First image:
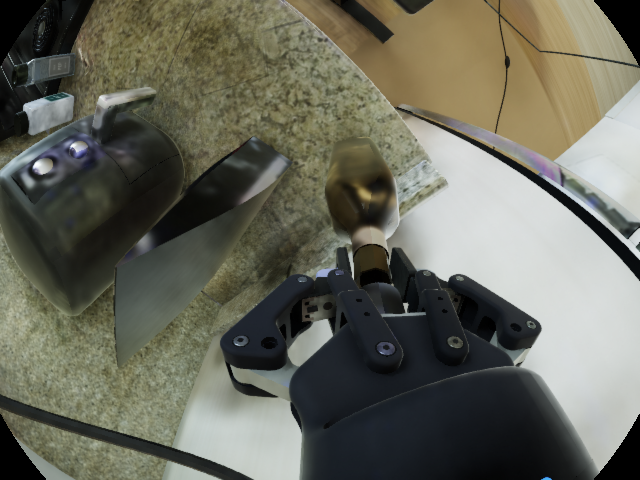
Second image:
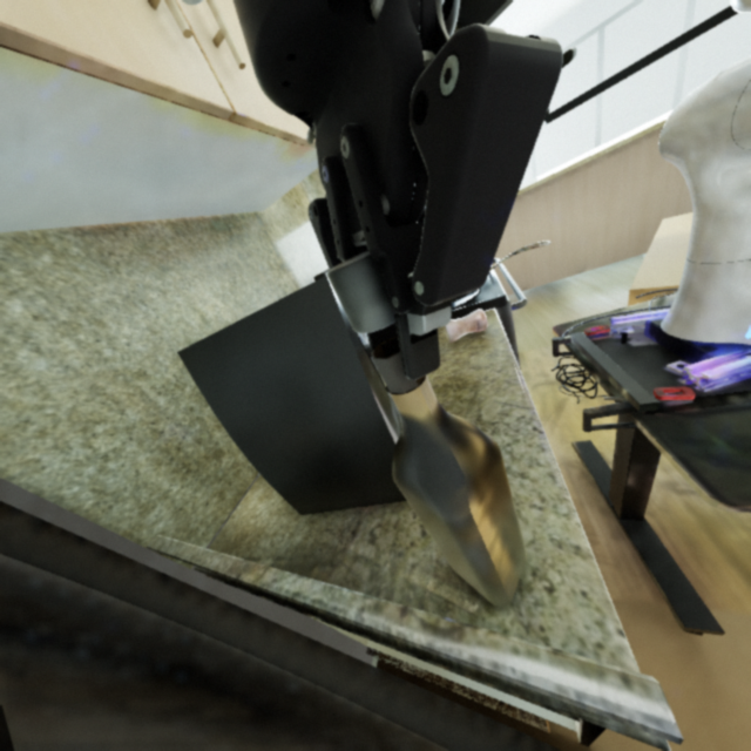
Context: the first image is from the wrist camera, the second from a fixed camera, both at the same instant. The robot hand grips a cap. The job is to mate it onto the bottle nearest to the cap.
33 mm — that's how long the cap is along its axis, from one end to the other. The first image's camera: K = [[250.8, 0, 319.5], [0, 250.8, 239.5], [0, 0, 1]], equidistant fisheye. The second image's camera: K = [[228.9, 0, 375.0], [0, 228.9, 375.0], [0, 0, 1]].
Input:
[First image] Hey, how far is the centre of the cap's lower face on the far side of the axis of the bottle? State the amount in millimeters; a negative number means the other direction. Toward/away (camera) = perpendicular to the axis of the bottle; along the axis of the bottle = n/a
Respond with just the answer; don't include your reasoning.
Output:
-1.6
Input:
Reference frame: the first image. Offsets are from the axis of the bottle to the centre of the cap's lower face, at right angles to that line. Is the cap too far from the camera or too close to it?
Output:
Too close to the camera, by 1.6 mm.
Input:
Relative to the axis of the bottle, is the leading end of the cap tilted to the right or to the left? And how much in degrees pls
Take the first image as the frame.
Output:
4° left
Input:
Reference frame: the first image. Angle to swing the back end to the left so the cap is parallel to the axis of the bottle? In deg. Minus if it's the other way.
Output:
4
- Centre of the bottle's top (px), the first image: [373, 282]
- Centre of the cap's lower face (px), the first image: [375, 300]
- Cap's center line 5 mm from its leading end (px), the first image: [376, 306]
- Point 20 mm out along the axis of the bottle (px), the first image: [376, 305]
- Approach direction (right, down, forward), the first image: [0.08, -0.56, 0.83]
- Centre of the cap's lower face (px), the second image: [379, 320]
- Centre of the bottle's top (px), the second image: [390, 347]
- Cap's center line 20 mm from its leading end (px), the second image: [365, 284]
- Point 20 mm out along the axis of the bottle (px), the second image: [375, 316]
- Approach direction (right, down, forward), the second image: [0.42, 0.78, 0.47]
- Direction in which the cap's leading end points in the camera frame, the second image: [0.37, 0.78, 0.51]
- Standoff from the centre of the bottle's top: 17.0 mm
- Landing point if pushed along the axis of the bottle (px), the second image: [391, 345]
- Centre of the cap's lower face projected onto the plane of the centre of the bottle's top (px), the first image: [372, 280]
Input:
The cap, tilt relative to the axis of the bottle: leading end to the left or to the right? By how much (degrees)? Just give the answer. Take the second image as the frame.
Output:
3° left
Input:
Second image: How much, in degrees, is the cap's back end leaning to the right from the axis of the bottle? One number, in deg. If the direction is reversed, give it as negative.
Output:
3
